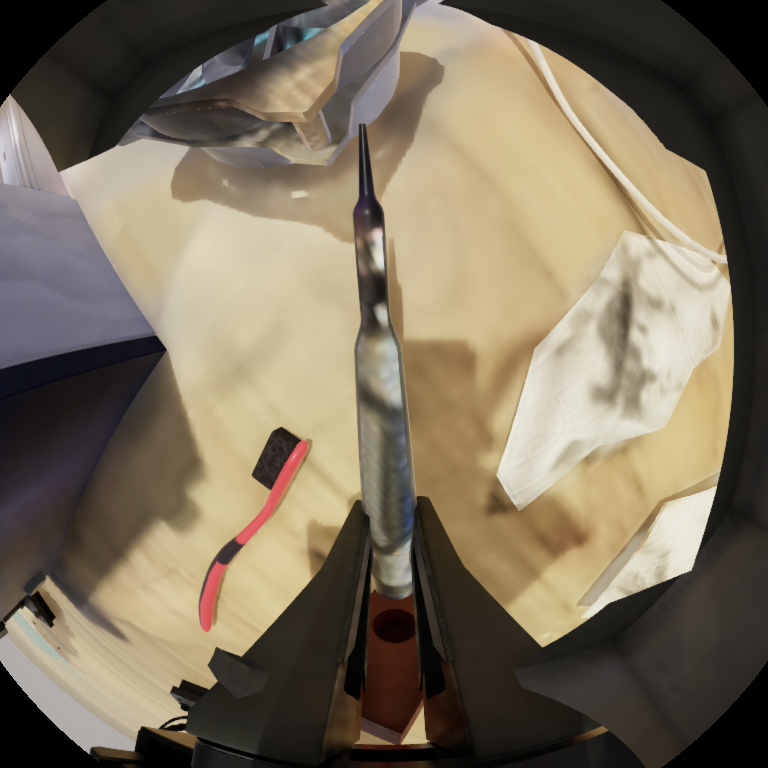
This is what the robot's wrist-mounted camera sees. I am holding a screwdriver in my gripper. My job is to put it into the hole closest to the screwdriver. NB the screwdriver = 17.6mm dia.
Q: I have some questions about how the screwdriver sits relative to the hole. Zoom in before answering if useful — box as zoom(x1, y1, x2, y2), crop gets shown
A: zoom(280, 420, 540, 680)
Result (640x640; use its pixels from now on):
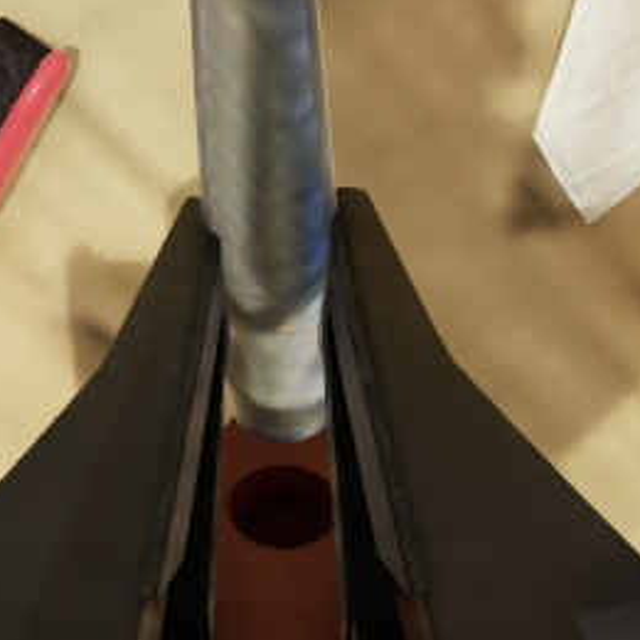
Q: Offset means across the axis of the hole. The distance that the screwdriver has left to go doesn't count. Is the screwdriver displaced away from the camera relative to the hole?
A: Yes
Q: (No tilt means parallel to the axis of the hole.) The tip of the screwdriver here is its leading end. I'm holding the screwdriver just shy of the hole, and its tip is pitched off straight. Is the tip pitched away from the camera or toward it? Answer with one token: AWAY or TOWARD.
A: AWAY
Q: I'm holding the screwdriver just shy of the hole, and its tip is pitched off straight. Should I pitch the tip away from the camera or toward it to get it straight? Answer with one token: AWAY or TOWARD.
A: TOWARD
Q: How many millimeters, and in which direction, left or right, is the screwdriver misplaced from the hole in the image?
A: 1 mm, left
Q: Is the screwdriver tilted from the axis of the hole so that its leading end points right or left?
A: Right
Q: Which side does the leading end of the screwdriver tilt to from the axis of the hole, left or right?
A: Right
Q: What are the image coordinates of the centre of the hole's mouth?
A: [283, 505]
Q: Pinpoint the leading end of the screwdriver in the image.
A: [283, 398]
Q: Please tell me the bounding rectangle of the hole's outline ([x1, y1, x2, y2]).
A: [228, 465, 338, 548]
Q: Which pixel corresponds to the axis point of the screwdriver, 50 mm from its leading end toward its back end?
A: [267, 184]
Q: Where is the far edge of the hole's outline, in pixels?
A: [284, 464]
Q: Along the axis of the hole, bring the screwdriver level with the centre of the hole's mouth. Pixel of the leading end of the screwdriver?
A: [279, 491]
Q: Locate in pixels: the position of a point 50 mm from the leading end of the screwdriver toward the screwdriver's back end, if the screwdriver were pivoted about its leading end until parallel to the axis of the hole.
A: [291, 135]
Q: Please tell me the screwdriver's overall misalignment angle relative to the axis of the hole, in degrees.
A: 12°
